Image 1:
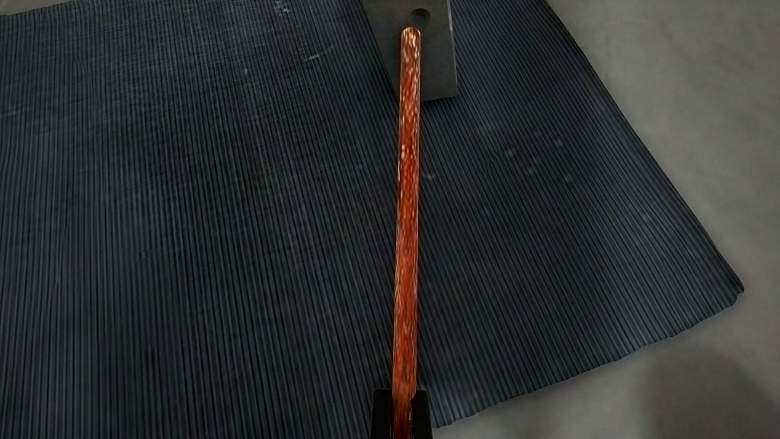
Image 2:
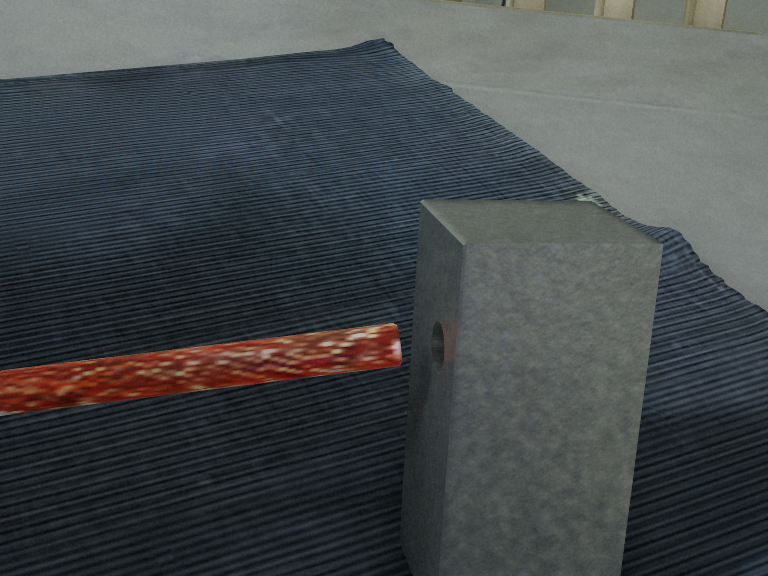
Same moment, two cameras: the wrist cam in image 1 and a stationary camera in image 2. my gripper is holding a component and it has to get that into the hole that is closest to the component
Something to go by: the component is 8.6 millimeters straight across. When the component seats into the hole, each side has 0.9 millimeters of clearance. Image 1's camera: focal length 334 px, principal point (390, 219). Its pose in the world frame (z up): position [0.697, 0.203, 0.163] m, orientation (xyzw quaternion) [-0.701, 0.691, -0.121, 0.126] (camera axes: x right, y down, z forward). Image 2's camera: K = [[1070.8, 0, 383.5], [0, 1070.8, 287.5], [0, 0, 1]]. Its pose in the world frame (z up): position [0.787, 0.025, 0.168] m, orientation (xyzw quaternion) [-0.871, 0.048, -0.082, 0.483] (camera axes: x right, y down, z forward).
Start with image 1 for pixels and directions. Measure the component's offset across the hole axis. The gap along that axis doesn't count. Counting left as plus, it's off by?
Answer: 4.1 mm

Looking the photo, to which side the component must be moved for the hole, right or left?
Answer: Right

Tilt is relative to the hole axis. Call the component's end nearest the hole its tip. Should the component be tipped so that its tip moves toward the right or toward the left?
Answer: Its tip should move toward the left.

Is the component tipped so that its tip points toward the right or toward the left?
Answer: Its tip points toward the right.

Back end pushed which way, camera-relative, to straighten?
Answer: Toward the camera.

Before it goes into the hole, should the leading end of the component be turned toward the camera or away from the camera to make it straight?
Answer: away

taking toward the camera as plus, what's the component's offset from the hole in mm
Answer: -1.6 mm

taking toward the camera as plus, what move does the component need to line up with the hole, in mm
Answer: +1.6 mm
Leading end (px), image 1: (410, 33)
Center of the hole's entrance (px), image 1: (419, 18)
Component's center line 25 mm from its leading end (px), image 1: (409, 82)
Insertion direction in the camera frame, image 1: [0.02, -0.94, 0.34]
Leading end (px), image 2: (398, 344)
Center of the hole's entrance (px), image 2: (437, 347)
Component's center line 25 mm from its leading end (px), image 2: (272, 359)
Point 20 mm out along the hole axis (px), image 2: (336, 348)
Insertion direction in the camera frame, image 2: [0.98, -0.01, 0.19]
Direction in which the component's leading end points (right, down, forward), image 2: [0.99, -0.12, 0.10]
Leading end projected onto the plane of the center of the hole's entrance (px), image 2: (432, 343)
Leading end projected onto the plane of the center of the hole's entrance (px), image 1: (410, 22)
